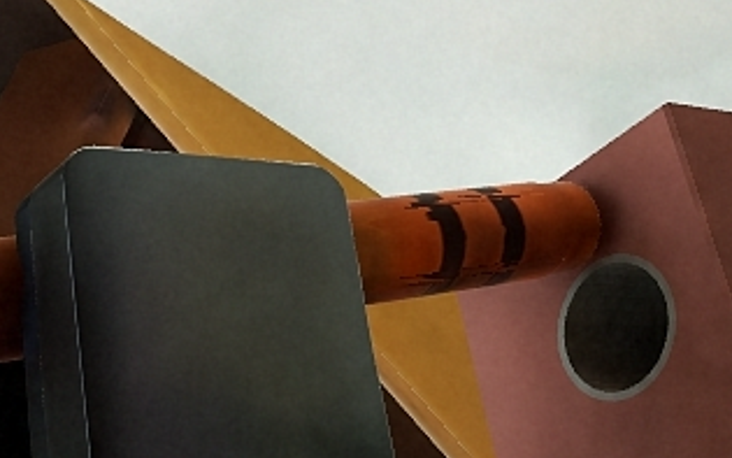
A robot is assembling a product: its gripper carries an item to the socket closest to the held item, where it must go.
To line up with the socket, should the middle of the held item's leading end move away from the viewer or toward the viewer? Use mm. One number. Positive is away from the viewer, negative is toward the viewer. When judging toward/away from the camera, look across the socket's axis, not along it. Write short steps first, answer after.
Leading end at [565, 226], socket at [614, 326]
Gap along the axis ≈ 1.1 mm
Pushed straight in, it lands at [575, 226]
Its miss has a component of 42.9 px away from the viewer
Scale that way ≈ 8.25 px/mm
Offset = 42.9 / 8.25 = 5.2 mm
=> -5.2

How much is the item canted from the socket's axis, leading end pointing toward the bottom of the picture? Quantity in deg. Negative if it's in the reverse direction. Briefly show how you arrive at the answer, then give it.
Leading end at [565, 226]
20 mm back along its center line: [387, 250]
If it were straight, that would be at [378, 208]
The difference has a component of 41.1 px toward the bottom of the picture
At about 12.87 px/mm, that's 41.1 / 12.87 = 3.2 mm
Its tail end leans asin(3.2 / 20) = 9° that way, so its leading end points toward the top of the picture
=> -9

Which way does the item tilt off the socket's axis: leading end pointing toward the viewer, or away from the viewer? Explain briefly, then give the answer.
If it were straight, the item would be seen about 48° from end-on
It's seen about 45° from end-on
Its tail end leans 48 - 45 = 3° toward the viewer, so its leading end points away from the viewer
=> away

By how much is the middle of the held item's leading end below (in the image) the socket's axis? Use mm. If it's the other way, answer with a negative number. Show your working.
Leading end at [565, 226], socket at [614, 326]
Gap along the axis ≈ 1.1 mm
Pushed straight in, it lands at [575, 226]
Its miss has a component of 96.9 px toward the top of the picture
Scale that way ≈ 12.07 px/mm
Offset = 96.9 / 12.07 = 8.0 mm
=> -8.0

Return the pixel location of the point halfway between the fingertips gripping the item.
[126, 232]

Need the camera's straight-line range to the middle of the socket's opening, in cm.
14.5 cm

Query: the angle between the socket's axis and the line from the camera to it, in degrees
46

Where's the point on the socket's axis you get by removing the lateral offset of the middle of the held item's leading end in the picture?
[604, 326]
